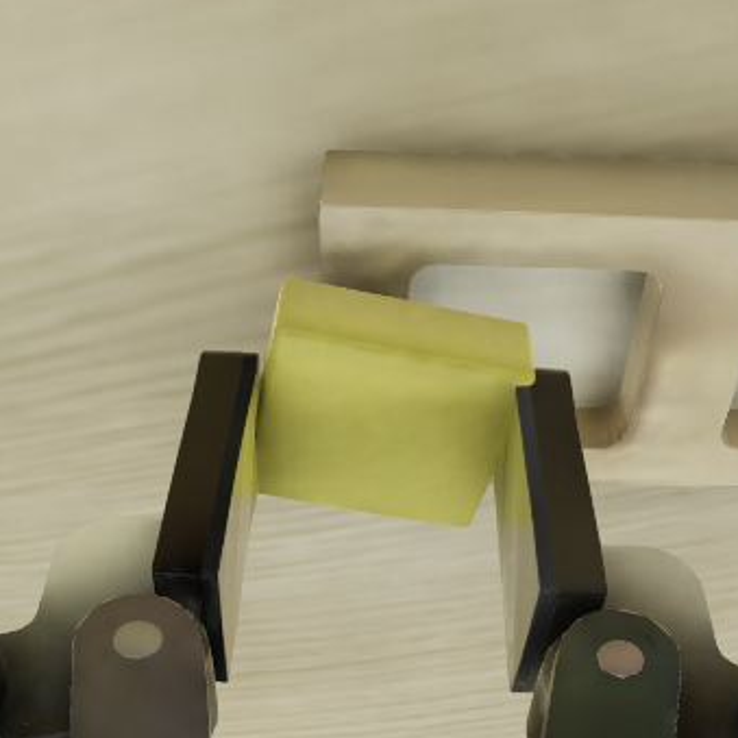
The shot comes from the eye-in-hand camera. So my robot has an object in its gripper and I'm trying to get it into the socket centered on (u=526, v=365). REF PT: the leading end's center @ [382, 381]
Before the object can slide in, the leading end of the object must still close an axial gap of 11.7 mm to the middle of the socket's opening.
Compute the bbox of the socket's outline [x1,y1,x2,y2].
[400, 264, 668, 450]

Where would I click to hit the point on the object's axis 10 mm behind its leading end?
[381, 435]

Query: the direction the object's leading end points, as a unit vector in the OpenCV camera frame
[0.05, -0.62, 0.78]

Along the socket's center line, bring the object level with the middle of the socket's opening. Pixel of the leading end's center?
[384, 322]

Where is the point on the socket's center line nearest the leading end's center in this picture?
[533, 423]

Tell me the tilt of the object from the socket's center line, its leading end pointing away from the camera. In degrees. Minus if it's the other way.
1.2

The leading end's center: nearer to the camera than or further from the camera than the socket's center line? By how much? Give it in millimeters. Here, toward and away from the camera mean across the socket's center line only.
nearer, 9.6 mm

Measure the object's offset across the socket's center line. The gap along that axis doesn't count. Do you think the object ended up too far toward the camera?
Yes

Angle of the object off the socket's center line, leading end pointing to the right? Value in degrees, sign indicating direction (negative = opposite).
0.1

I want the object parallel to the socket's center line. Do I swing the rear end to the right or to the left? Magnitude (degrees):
right, 0.1 degrees

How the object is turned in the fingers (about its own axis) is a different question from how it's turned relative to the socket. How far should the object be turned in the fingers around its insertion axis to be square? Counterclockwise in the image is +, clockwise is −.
10.0°

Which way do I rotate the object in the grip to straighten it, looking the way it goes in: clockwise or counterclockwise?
counterclockwise

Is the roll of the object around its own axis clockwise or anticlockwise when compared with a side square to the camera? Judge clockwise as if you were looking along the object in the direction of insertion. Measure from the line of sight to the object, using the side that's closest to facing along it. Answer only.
clockwise

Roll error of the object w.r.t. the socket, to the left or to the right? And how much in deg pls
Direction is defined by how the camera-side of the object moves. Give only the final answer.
right, 11.6 degrees

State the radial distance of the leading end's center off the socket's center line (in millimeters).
22.2 mm
